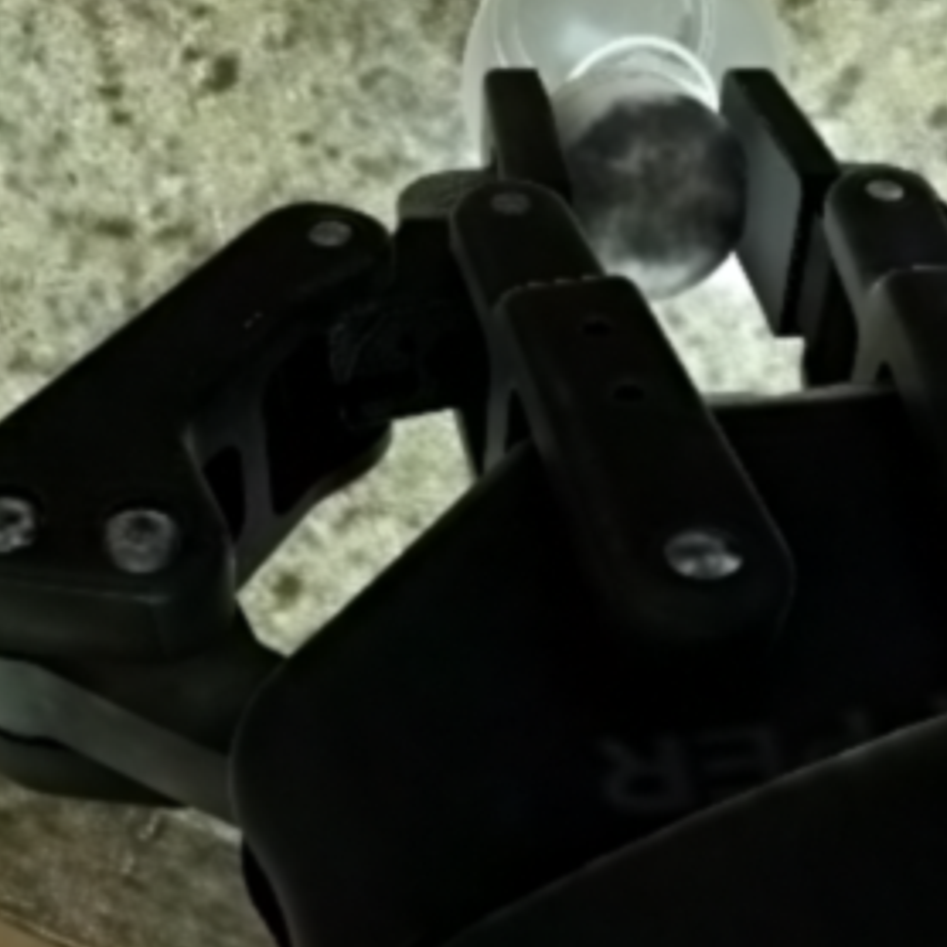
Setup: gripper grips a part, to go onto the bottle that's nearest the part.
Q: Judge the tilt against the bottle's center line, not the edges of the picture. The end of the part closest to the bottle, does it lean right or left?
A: It leans left.
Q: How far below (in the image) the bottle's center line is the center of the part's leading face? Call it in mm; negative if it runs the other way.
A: 0.5
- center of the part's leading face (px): (619, 162)
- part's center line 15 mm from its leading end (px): (639, 189)
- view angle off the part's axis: 17°
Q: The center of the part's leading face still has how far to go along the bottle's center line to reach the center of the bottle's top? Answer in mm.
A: Unclear from nearly end-on: roughly 0 to 14 mm. A side view would settle it.
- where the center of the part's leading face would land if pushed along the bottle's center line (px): (615, 146)
